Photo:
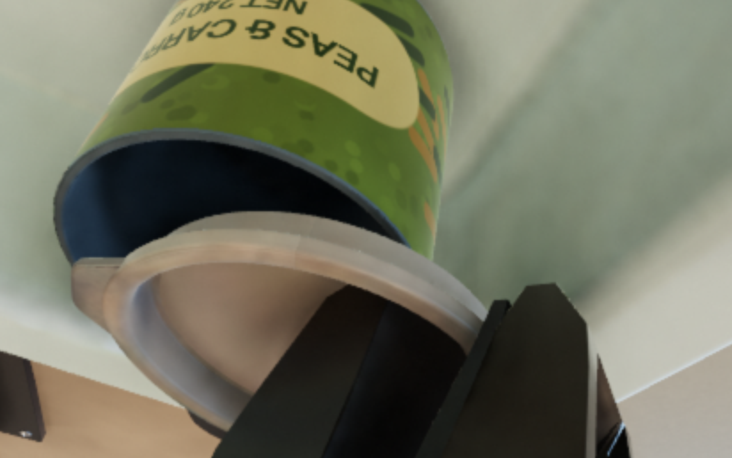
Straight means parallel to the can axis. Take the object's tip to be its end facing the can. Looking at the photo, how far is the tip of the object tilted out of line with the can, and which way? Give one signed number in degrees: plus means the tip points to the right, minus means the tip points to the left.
3°
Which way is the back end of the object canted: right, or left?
It's canted left.
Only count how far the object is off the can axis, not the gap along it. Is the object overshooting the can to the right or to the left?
right
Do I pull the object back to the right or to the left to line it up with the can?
left
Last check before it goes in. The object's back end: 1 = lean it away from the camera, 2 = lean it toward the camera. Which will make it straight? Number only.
2
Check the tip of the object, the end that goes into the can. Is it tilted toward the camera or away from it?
Toward the camera
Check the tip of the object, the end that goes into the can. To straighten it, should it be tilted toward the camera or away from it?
Away from it
